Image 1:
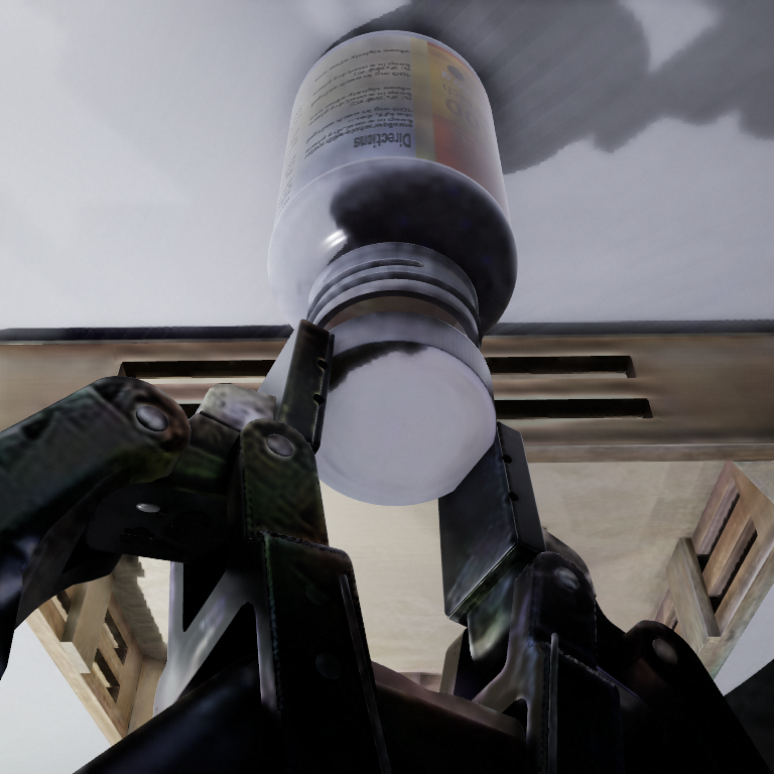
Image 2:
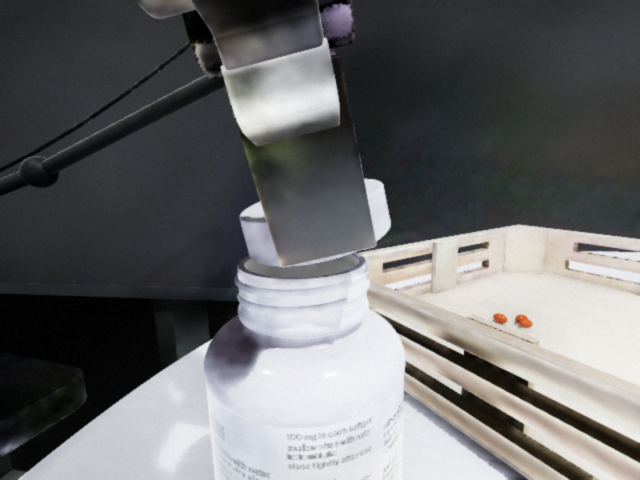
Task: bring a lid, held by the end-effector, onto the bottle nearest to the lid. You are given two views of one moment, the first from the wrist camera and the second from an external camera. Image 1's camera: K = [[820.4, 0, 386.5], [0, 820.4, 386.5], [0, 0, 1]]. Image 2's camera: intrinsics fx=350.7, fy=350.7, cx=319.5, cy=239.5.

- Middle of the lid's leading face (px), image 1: (394, 397)
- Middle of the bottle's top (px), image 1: (393, 356)
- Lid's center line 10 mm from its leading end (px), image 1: (394, 425)
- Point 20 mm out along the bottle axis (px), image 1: (394, 430)
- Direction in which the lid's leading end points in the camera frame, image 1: [0.01, -0.54, 0.84]
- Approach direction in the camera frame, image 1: [0.00, -0.72, 0.69]
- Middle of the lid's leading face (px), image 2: (319, 235)
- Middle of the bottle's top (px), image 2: (302, 260)
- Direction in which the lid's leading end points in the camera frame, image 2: [0.22, 0.93, 0.31]
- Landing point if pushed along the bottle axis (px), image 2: (319, 257)
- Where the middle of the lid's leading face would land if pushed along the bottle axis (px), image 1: (394, 375)

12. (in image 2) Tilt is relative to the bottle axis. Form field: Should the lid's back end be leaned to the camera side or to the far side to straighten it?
The back end should be leaned 6.9° to the far side.

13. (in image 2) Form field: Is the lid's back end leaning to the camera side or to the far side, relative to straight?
The back end leans 6.9° to the camera side.

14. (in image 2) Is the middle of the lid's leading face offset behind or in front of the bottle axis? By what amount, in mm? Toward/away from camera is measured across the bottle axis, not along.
2.9 mm behind

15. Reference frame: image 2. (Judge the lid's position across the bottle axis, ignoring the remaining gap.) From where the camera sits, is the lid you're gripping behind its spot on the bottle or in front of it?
Behind

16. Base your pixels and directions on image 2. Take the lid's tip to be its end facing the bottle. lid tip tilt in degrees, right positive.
11.3
